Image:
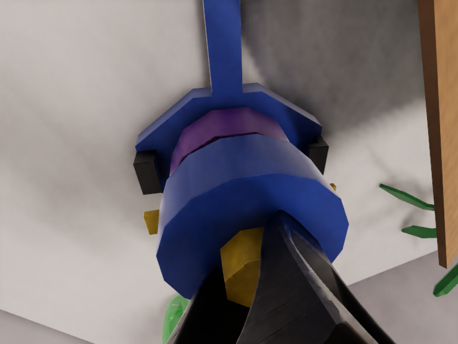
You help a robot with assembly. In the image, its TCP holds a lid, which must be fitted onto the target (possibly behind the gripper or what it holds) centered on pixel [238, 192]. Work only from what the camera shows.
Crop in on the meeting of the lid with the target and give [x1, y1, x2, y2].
[140, 60, 420, 340]
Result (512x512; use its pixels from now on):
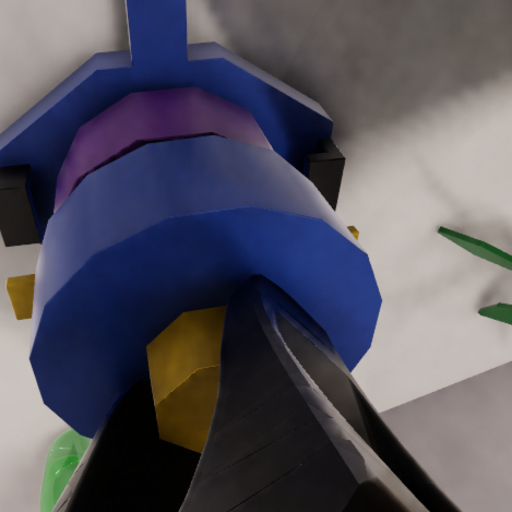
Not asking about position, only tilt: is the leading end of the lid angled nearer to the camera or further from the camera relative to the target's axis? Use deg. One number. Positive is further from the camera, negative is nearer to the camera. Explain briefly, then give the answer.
Leading end at [186, 267]
30 mm back along its center line: [216, 367]
If it were straight, that would be at [208, 373]
The difference has a component of 4.4 px nearer to the camera
At about 2.95 px/mm, that's 4.4 / 2.95 = 1.5 mm
Its tail end leans asin(1.5 / 30) = 3° that way, so its leading end points further from the camera
Answer: 3
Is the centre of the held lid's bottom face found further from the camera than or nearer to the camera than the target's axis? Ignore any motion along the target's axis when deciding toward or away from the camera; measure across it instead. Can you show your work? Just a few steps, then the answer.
Leading end at [186, 267], target at [180, 242]
Gap along the axis ≈ 6.4 mm
Pushed straight on, it lands at [183, 250]
Its miss has a component of 7.9 px further from the camera
Scale that way ≈ 2.91 px/mm
Offset = 7.9 / 2.91 = 2.7 mm
Answer: Further
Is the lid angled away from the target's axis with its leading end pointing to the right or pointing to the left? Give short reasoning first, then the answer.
Leading end at [186, 267]
30 mm back along its center line: [216, 367]
If it were straight, that would be at [208, 373]
The difference has a component of 8.6 px to the right
At about 5.07 px/mm, that's 8.6 / 5.07 = 1.7 mm
Its tail end leans asin(1.7 / 30) = 3° that way, so its leading end points to the left
Answer: Left
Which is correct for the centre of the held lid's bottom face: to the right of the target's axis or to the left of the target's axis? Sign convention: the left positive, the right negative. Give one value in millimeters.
-0.4
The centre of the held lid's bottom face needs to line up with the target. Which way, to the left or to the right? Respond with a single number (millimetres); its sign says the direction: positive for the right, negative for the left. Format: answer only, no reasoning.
-0.4
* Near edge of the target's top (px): [158, 135]
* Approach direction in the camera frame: [-0.11, -0.60, 0.79]
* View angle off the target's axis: 42 degrees
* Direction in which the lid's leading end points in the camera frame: [-0.15, -0.55, 0.82]
